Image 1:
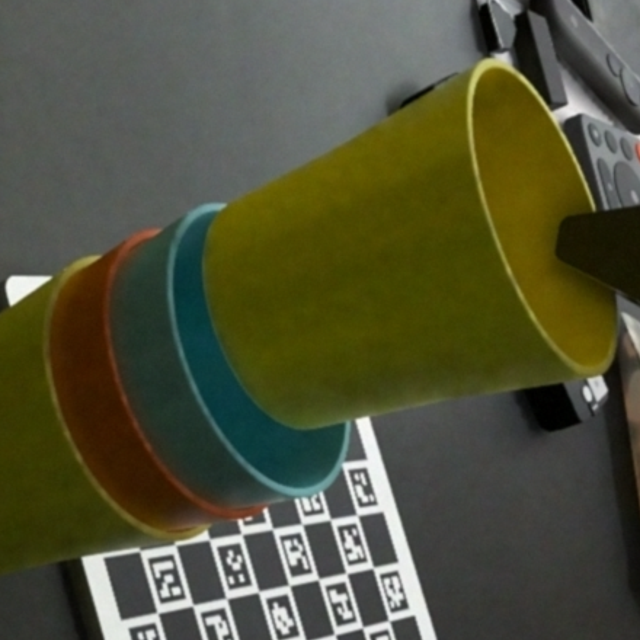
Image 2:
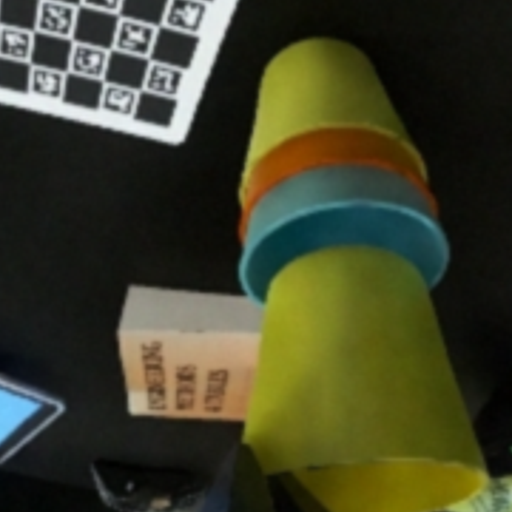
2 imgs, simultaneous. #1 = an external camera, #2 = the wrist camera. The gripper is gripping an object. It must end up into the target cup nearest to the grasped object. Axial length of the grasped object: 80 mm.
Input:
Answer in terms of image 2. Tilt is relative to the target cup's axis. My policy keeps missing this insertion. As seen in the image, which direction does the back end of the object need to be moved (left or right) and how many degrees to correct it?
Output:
Right, 2.4 degrees

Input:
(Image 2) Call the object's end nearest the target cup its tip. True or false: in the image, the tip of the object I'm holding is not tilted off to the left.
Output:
True

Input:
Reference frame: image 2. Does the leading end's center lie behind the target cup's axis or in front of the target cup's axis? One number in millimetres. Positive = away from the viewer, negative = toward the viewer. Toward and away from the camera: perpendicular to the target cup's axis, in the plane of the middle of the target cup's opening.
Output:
7.1

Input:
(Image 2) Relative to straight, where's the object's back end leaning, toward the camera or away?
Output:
It's leaning toward the camera.

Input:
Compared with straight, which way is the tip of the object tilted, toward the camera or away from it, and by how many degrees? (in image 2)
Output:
Away from the camera, 3.2°

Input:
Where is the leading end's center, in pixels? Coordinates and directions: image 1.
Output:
(259, 320)

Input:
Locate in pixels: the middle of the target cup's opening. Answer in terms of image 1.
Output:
(263, 348)

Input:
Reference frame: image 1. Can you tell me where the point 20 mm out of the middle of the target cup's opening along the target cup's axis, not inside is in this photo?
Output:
(328, 322)

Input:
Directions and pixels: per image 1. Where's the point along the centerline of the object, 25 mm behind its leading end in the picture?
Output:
(345, 289)

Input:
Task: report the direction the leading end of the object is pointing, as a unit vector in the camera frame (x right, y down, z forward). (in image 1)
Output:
[-0.85, 0.29, 0.44]

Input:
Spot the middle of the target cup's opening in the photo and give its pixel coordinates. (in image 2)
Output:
(345, 273)

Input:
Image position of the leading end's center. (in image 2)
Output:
(346, 290)

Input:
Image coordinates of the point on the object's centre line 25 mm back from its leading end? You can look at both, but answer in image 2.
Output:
(350, 347)

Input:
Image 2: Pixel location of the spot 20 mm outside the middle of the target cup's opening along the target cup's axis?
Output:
(351, 319)

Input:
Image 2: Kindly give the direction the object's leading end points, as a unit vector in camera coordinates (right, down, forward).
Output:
[-0.01, -0.72, 0.69]

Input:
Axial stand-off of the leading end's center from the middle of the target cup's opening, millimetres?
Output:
3.2 mm

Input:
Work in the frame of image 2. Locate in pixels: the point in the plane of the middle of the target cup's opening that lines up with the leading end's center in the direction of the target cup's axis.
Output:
(345, 283)

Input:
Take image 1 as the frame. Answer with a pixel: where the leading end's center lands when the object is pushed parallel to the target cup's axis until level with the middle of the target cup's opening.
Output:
(249, 324)
